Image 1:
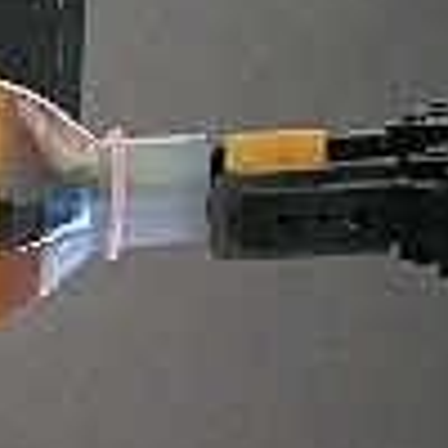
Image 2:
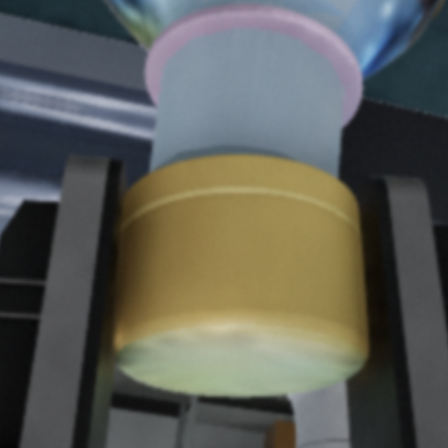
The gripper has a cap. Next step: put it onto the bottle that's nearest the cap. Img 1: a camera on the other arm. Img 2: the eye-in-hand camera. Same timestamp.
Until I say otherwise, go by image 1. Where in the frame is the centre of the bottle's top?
(202, 187)

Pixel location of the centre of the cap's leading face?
(222, 198)

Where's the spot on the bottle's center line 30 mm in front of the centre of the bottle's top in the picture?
(341, 177)

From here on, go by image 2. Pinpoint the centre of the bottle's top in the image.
(241, 198)

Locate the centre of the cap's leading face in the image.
(239, 215)

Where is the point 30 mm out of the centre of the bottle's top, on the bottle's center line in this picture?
(216, 409)

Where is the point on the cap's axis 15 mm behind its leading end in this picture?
(239, 321)

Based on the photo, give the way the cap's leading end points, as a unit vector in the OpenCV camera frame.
[0.00, -0.87, 0.48]

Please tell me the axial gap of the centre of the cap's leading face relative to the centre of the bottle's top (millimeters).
4.6

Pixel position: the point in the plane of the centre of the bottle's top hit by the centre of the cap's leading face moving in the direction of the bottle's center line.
(243, 186)

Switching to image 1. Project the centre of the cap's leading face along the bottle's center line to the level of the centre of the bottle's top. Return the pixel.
(201, 200)

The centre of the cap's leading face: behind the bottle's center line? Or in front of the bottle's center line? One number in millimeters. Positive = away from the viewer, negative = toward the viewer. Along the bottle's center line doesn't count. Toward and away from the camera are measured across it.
0.8

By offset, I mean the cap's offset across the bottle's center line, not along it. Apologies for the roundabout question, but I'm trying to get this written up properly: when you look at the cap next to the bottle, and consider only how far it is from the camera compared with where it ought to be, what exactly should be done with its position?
Move it closer to the camera

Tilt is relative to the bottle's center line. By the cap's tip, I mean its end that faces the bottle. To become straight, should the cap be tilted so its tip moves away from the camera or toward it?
It should be tilted so its tip moves toward the camera.

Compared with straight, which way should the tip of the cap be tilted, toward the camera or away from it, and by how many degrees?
Toward the camera, 5.8°

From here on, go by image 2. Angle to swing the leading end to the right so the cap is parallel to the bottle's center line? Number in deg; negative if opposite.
5.7

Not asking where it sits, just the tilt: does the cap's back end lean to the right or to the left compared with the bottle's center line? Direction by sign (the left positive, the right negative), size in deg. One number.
-5.7

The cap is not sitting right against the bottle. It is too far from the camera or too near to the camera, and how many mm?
Too near to the camera, by 3.4 mm.

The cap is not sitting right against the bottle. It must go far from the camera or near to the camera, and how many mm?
Far from the camera, by 3.4 mm.
